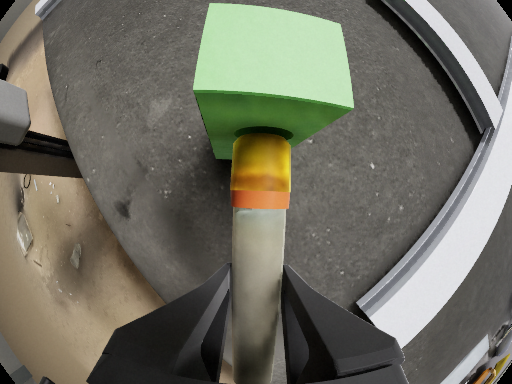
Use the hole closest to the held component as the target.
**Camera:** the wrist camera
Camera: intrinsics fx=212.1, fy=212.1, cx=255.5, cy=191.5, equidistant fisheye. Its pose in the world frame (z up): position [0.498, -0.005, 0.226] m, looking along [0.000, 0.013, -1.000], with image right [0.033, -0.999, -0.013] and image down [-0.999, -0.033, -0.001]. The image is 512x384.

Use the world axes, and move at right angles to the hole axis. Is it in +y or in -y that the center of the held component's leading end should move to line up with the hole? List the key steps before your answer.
Move right ≈ 0.8 mm, along [0.00, -1.00, 0.01]
Move away from the camera ≈ 1.9 mm, along [0.00, -0.01, -1.00]
y: 0.8 × -1.0 + 1.9 × -0.01 = -0.8 mm
Answer: -y
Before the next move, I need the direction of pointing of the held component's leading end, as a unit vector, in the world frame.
[1.00, 0.00, -0.01]
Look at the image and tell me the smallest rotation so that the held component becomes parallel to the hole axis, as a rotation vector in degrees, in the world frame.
[0, -1, 0]
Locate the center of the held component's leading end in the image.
(262, 139)
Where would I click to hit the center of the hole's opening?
(263, 135)
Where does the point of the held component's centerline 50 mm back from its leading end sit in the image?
(258, 241)
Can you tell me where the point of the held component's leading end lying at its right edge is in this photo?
(288, 141)
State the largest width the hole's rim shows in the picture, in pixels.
60 px
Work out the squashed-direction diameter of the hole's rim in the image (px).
16 px
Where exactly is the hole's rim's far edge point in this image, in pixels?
(263, 142)
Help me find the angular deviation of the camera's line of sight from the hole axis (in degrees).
75°
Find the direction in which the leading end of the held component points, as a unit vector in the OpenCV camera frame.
[0.04, -1.00, 0.01]
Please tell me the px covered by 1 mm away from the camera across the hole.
0.5
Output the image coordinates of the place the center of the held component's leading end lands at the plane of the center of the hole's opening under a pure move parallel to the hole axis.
(262, 134)
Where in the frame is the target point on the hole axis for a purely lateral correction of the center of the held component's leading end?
(263, 140)
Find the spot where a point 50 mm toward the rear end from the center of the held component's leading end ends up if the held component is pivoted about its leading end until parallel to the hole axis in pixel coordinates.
(258, 241)
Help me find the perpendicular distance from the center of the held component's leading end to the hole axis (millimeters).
2.0 mm
